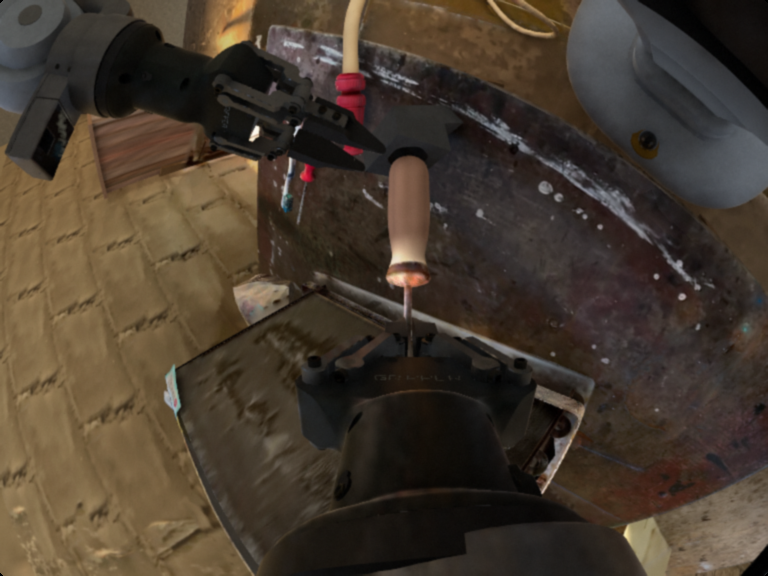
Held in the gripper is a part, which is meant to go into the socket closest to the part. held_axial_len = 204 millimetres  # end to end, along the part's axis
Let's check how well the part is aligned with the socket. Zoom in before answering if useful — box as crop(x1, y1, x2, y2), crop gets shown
crop(310, 120, 500, 310)
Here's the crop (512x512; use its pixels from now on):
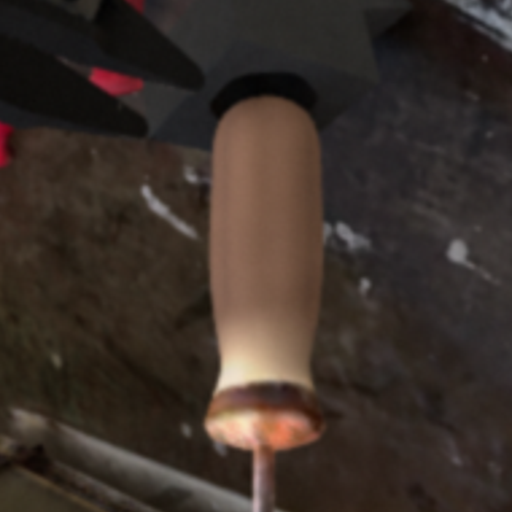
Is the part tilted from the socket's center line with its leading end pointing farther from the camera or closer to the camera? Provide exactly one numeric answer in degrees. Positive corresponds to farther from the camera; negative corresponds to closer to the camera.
1
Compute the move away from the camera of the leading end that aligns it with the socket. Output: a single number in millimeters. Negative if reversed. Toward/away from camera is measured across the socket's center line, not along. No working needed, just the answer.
-0.1
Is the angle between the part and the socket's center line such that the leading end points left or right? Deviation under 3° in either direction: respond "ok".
right
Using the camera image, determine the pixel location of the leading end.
[266, 112]
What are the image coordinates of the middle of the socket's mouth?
[263, 102]
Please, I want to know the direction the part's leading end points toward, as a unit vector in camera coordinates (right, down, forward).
[0.02, -0.97, 0.22]
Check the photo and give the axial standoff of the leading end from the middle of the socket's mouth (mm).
3.8 mm
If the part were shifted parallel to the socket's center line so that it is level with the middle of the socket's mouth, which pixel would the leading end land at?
[264, 102]
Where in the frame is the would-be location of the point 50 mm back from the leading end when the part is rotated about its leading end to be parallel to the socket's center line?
[288, 258]
